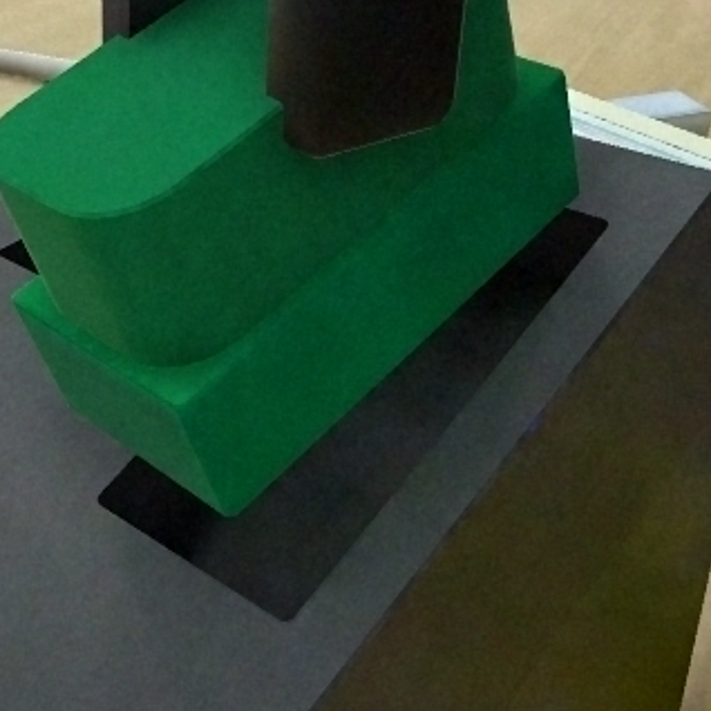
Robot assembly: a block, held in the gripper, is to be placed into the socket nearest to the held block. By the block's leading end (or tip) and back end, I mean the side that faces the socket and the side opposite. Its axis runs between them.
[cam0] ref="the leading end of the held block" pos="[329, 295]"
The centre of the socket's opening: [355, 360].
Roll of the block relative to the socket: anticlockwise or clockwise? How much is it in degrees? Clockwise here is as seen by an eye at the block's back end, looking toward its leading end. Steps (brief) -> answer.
Across its leading end, its midline runs from [142, 459] to [489, 155]
Matched to the socket, that would run from [151, 465] to [479, 151]
So it's rolled about 3° clockwise
=> clockwise, 3 degrees
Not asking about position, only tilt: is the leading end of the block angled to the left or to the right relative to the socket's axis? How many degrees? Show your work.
Leading end at [329, 295]
30 mm back along its center line: [267, 98]
If it were straight, that would be at [241, 113]
The difference has a component of 29.5 px to the right
At about 9.15 px/mm, that's 29.5 / 9.15 = 3.2 mm
Its back end leans asin(3.2 / 30) = 6° that way, so its leading end points to the left
=> left, 6 degrees
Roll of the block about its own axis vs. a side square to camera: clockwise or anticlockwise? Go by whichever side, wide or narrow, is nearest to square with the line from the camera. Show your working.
Across its leading end, its midline runs from [142, 459] to [489, 155]
Square to the camera, that would run from [89, 371] to [570, 219]
So it's rolled about 34° anticlockwise
=> anticlockwise
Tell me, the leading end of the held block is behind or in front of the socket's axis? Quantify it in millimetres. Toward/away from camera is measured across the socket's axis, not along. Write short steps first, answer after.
Leading end at [329, 295], socket at [355, 360]
Gap along the axis ≈ 9.6 mm
Pushed straight in, it lands at [353, 344]
Its miss has a component of 15.0 px away from the viewer
Scale that way ≈ 5.51 px/mm
Offset = 15.0 / 5.51 = 2.7 mm
=> behind, 2.7 mm
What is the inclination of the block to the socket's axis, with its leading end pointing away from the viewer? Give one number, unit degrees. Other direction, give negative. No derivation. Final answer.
-1
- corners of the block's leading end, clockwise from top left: [65, 404], [404, 123], [584, 190], [230, 522]
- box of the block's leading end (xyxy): [65, 123, 584, 522]
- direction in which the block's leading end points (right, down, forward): [0.23, 0.71, 0.67]
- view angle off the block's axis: 49 degrees
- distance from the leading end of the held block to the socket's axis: 2.8 mm
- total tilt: 6 degrees
